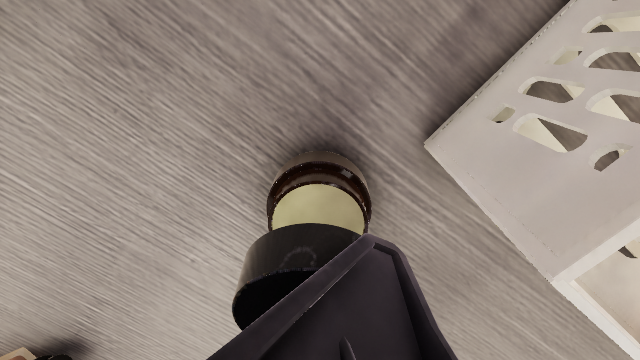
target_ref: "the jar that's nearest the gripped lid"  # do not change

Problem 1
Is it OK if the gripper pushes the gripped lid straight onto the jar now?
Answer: No. Swing the gripped lid's back end 15.2° toward the viewer, pivoting on its leading end. Then push it straight on.
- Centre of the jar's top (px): [317, 227]
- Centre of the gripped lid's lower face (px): [315, 273]
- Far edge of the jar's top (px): [315, 268]
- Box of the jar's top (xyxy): [267, 180, 368, 268]
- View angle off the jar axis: 30.7°
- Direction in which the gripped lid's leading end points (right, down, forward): [0.04, -0.61, 0.79]
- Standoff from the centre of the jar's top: 28 mm
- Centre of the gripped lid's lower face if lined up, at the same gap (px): [315, 272]
